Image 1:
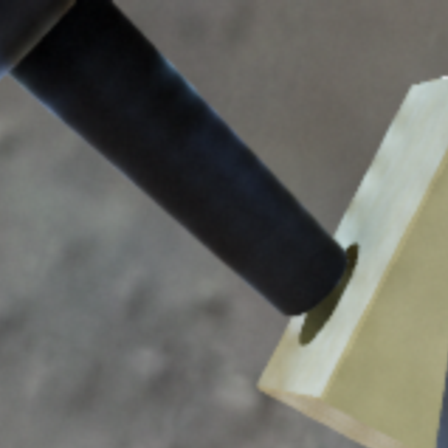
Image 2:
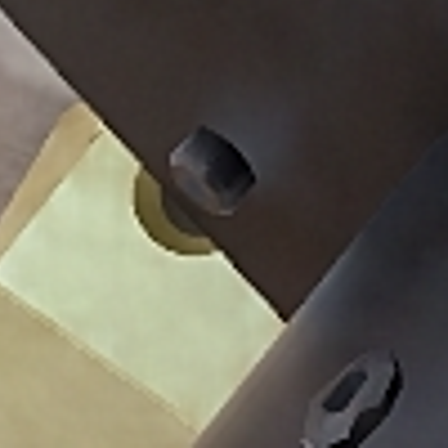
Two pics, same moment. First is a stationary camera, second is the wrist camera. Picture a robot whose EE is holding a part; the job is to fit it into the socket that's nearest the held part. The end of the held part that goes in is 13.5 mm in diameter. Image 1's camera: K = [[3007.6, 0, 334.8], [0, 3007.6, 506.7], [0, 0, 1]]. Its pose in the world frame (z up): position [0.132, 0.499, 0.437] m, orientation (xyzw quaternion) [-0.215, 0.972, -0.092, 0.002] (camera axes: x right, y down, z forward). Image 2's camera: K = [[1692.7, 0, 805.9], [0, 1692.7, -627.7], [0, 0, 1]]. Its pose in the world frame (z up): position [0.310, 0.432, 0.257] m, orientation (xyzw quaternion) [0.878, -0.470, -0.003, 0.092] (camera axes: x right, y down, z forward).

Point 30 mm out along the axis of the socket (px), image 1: [127, 184]
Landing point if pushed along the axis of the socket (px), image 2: [195, 196]
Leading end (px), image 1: [317, 285]
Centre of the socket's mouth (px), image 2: [192, 197]
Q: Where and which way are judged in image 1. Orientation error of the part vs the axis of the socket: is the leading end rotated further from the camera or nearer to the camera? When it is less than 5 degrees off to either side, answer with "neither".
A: Further
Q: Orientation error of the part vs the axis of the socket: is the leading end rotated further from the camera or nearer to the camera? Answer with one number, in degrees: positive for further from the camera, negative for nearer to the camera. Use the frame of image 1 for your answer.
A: +11
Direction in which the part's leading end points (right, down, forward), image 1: [0.66, 0.61, 0.44]
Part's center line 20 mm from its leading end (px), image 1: [212, 184]
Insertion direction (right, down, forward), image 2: [-0.56, 0.74, 0.38]
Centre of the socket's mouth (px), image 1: [329, 294]
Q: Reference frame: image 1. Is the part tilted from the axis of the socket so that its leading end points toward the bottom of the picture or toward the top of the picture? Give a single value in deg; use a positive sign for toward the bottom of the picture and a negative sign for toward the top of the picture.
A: +14
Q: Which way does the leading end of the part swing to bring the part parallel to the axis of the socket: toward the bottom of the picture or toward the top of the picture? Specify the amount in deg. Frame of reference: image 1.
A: 14 degrees up
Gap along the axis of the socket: 2 mm
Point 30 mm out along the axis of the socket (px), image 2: [297, 57]
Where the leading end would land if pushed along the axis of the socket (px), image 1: [329, 292]
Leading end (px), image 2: [201, 188]
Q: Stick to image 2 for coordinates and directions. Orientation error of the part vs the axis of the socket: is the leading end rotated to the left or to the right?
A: Left
